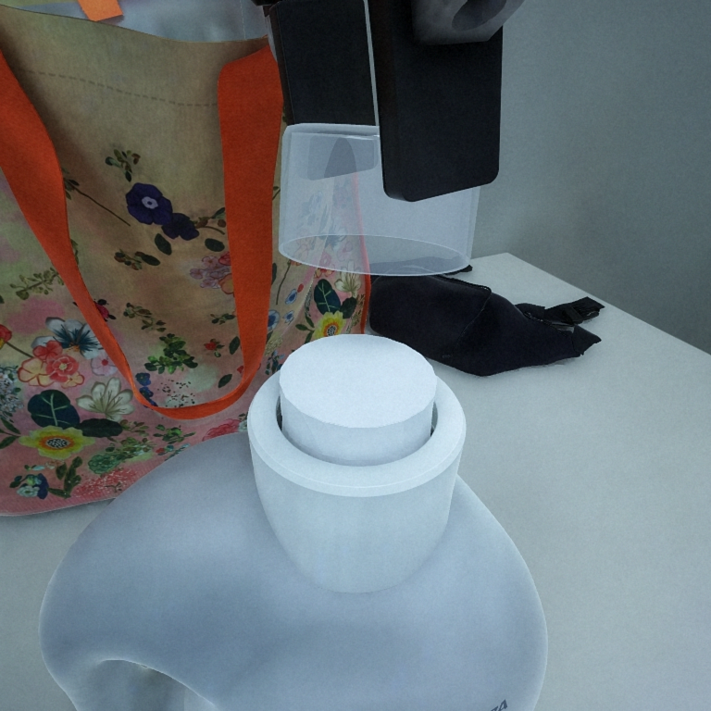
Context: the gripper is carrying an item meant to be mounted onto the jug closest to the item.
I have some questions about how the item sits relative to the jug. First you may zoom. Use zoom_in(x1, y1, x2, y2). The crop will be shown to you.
zoom_in(110, 90, 490, 470)
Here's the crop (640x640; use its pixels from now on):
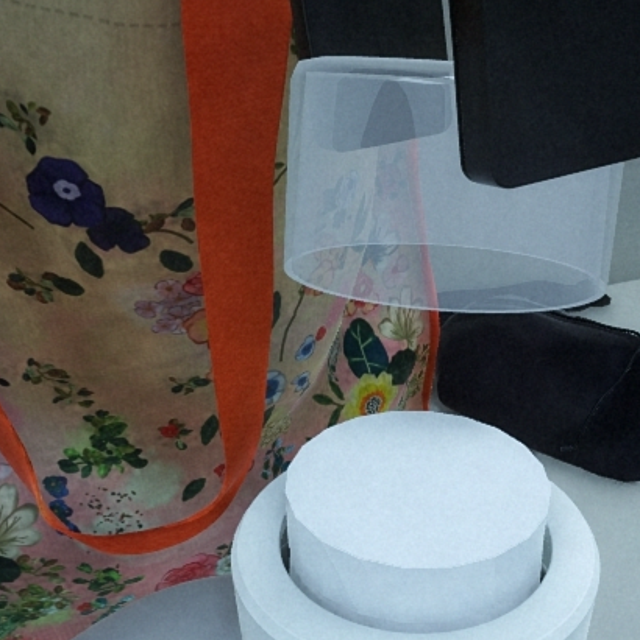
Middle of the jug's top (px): (418, 477)
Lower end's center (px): (444, 273)
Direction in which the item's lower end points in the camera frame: [-0.06, 0.91, 0.40]
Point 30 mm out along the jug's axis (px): (427, 292)
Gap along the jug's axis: 27.8 mm
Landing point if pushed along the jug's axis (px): (434, 434)
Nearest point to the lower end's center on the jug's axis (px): (426, 307)
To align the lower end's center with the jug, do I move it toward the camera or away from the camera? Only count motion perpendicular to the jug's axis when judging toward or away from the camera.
Toward
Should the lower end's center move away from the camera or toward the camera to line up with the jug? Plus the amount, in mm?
Toward, 12.1 mm
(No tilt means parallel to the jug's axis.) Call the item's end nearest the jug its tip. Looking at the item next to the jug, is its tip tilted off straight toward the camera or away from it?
Its tip is tilted off toward the camera.
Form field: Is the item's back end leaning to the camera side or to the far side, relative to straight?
The back end leans 11° to the far side.
